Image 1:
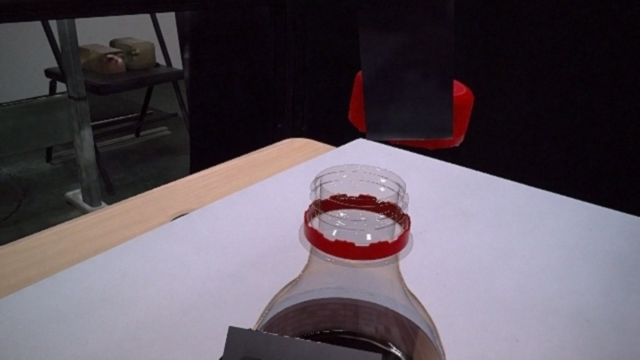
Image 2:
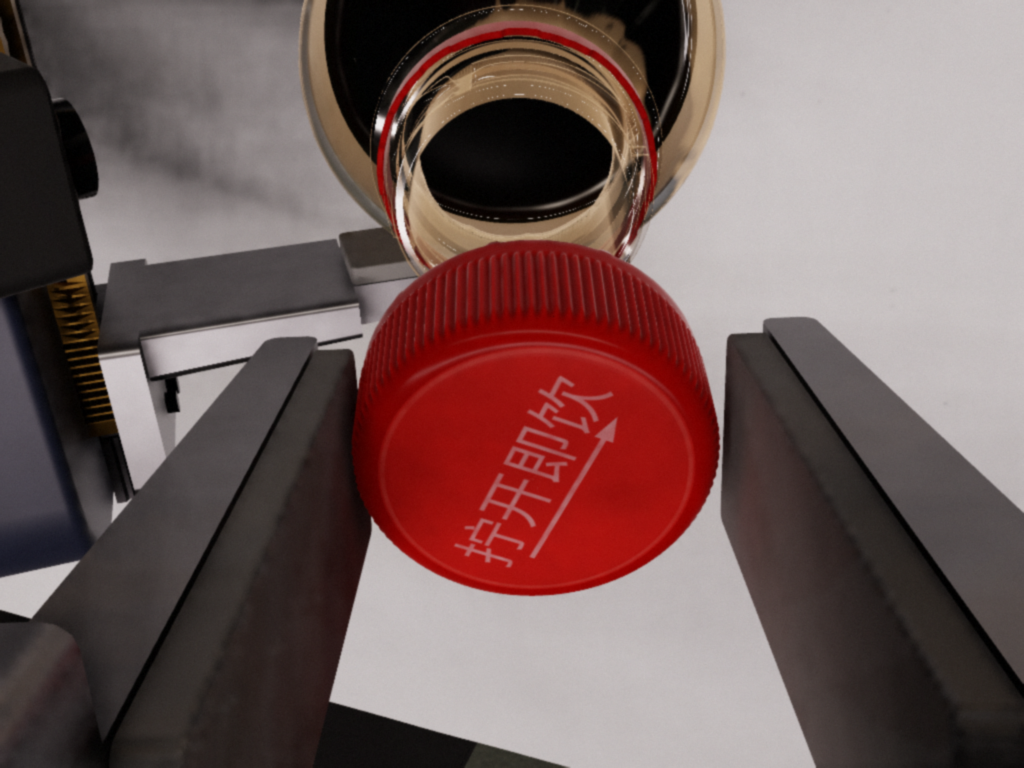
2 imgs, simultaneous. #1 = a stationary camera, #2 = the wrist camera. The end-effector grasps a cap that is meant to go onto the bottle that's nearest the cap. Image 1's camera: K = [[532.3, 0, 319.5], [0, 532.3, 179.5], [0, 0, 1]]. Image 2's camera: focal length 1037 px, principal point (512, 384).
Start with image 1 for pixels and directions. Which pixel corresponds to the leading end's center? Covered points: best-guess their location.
(405, 127)
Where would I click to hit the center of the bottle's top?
(360, 181)
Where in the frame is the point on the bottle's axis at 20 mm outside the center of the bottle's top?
(366, 110)
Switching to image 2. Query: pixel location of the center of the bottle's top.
(518, 210)
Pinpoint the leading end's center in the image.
(531, 386)
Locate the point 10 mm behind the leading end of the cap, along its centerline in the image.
(535, 458)
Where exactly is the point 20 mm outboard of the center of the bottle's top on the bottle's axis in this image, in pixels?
(522, 296)
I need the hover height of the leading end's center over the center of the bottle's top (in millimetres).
17 mm
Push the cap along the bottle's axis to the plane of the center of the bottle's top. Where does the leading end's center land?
(527, 306)
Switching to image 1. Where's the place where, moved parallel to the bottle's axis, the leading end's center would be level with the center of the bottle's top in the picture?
(398, 185)
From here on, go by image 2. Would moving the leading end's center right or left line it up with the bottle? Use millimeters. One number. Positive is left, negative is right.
0
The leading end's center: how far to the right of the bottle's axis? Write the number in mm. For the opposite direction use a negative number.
0
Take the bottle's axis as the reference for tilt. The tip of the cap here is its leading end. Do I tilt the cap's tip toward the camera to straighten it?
No.
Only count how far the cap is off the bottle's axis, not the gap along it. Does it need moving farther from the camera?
No.
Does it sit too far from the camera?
Yes.
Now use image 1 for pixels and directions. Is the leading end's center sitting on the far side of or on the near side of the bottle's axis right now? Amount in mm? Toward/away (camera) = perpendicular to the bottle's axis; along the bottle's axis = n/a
0 mm
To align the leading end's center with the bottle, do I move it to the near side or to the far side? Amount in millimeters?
0 mm
